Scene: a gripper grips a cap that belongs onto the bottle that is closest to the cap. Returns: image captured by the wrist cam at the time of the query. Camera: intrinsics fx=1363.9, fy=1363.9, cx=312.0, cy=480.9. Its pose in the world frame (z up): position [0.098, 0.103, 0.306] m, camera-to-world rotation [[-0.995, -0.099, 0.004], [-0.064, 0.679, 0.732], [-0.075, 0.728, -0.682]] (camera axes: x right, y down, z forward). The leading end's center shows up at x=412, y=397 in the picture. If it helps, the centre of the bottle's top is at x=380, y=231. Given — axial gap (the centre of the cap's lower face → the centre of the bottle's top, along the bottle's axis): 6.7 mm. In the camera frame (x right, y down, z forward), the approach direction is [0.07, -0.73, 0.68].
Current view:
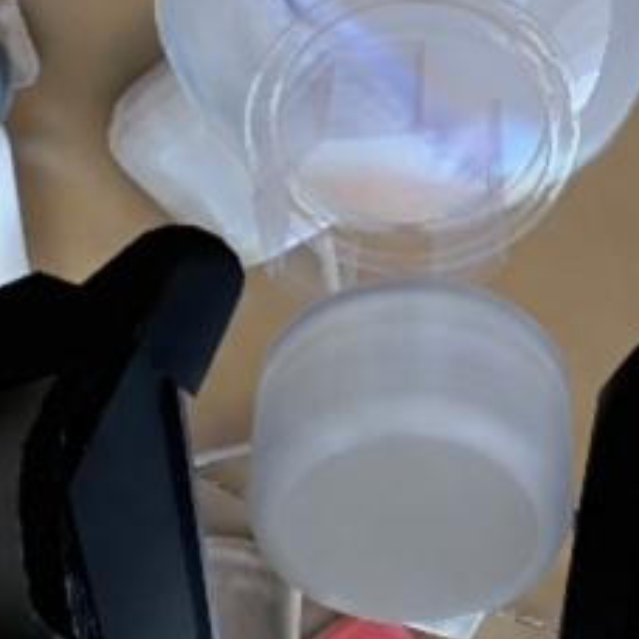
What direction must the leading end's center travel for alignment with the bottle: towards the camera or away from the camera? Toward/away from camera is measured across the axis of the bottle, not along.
Towards
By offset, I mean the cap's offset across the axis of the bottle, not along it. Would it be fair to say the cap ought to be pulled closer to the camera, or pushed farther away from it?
pulled
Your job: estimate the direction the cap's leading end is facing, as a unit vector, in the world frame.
[0.00, 0.01, -1.00]
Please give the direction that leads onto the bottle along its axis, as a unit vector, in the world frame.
[0.00, 0.00, -1.00]
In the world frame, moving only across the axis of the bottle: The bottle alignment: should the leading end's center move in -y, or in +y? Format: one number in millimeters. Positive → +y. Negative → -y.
-14.1
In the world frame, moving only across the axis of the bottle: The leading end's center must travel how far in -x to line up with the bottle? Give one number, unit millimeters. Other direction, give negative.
-4.8
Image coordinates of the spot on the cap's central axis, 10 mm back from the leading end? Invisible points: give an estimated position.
x=409, y=471
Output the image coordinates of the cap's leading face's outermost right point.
x=567, y=404
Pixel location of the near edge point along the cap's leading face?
x=420, y=272
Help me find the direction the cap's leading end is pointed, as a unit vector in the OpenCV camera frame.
[0.07, -0.72, 0.69]
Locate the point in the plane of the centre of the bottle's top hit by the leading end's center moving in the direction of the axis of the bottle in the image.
x=413, y=350
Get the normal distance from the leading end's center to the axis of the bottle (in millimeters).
14.9
